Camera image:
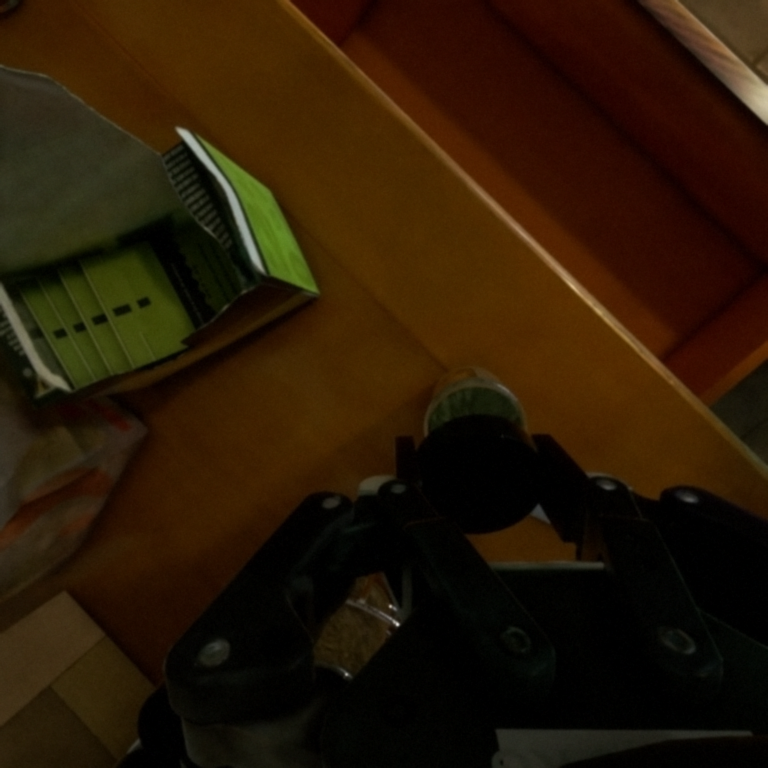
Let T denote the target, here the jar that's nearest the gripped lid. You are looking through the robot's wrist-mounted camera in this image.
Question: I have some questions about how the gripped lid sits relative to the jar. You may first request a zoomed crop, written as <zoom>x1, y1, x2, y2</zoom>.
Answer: <zoom>330, 310, 600, 580</zoom>
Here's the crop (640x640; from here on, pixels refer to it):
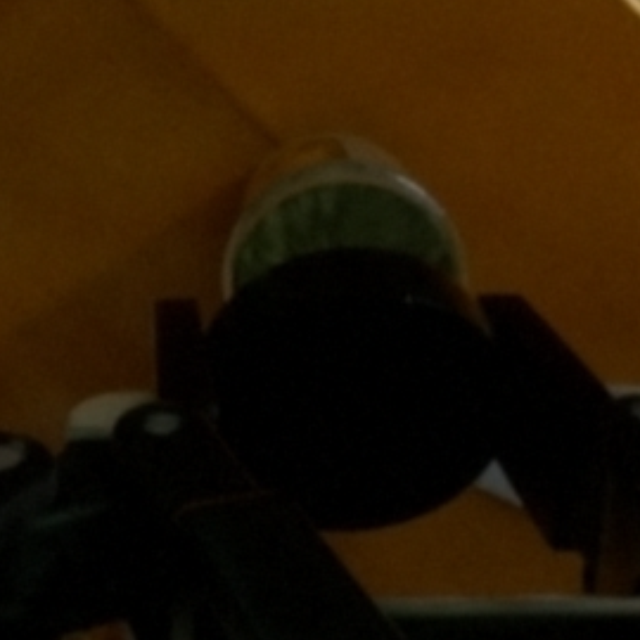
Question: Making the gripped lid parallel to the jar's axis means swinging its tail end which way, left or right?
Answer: Left
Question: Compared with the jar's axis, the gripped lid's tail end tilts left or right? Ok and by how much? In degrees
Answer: 8 degrees right
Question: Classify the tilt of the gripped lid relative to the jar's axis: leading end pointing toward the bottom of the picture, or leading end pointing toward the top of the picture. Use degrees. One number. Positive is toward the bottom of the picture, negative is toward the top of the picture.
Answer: -22
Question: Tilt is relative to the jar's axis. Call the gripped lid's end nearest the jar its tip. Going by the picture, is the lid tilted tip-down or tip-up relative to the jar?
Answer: tip-up
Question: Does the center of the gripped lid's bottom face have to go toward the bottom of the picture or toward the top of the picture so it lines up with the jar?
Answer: Up
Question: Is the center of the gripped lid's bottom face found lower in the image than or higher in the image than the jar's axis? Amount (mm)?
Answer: 8.3 mm lower
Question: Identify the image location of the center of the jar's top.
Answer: (344, 286)
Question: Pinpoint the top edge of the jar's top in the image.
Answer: (347, 180)
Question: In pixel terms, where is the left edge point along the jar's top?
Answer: (237, 282)
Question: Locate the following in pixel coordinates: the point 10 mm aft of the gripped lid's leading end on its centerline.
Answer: (354, 413)
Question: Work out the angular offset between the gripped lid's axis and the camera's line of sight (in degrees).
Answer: 40
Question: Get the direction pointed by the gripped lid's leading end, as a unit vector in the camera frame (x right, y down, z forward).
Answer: [0.01, -0.48, 0.88]
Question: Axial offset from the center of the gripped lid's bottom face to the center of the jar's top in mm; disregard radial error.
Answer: Unclear when looking along the axis: roughly 7 to 26 mm. A side view would settle it.
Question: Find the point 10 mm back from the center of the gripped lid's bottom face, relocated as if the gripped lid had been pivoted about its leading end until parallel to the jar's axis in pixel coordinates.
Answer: (345, 389)
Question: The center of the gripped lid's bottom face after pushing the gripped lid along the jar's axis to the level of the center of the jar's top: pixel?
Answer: (336, 332)
